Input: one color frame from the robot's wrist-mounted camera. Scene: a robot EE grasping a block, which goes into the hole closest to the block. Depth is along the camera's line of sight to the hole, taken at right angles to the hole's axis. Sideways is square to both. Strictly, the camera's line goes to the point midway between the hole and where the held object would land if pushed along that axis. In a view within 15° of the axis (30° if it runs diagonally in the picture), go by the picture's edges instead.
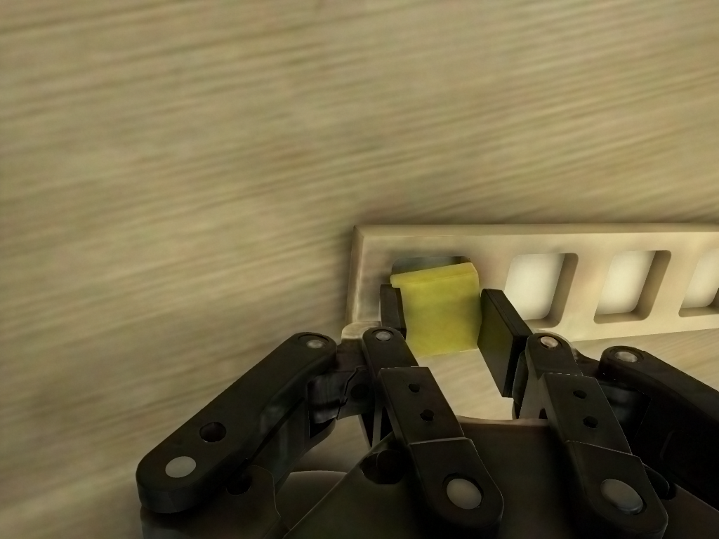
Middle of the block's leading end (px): x=435, y=304
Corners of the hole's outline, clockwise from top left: x=393, y=257, x=473, y=256, x=457, y=335, x=382, y=341
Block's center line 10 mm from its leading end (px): x=439, y=317
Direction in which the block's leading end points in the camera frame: [0.00, -0.38, 0.92]
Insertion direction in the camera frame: [-0.28, -0.40, 0.88]
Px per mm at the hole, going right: 2.5
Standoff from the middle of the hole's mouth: 8 mm
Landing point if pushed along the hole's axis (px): x=427, y=295
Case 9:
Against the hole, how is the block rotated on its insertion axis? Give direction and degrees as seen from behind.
Anticlockwise 15.5°
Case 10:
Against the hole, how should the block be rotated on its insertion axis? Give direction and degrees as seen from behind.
Clockwise 15.5°
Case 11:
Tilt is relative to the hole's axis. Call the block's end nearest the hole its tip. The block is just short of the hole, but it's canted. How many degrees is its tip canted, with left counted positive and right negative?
-11.2°
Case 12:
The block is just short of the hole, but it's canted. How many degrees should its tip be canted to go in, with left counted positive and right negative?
+11.2°
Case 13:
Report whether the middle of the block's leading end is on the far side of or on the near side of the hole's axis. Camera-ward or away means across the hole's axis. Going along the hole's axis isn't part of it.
Near side
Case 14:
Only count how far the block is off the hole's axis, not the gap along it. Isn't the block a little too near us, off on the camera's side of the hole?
Yes
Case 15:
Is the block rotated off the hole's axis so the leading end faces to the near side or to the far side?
Far side
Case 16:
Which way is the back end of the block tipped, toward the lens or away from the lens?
Toward the lens
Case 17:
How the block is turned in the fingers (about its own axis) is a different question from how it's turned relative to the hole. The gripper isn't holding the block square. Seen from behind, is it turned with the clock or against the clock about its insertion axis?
It's turned against the clock.
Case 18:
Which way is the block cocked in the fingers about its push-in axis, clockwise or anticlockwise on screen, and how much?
anticlockwise, 12.7°
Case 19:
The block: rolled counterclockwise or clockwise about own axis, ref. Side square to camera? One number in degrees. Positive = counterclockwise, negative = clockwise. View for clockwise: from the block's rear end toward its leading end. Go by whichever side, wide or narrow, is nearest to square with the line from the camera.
-9.1
